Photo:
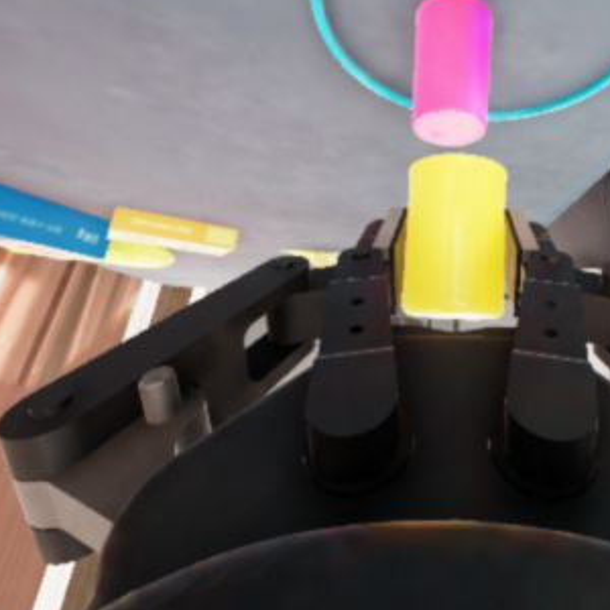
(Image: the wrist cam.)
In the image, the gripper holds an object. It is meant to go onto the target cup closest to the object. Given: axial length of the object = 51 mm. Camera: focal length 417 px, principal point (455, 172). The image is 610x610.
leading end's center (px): (457, 174)
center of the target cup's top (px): (449, 131)
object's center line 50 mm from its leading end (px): (452, 311)
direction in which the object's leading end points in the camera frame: [0.04, -0.92, 0.39]
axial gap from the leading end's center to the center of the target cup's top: 14.2 mm
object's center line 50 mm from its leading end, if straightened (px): (452, 311)
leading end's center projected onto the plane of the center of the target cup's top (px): (458, 141)
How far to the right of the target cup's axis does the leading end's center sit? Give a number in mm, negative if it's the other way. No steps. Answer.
3.9
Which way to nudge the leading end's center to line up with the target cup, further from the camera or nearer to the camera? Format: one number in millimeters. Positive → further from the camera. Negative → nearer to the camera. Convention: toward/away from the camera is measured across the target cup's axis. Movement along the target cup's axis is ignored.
-8.1
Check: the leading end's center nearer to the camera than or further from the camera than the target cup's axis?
further
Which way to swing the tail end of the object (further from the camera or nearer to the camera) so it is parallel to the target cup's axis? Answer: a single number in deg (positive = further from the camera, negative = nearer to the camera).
-1
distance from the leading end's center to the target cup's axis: 8.9 mm
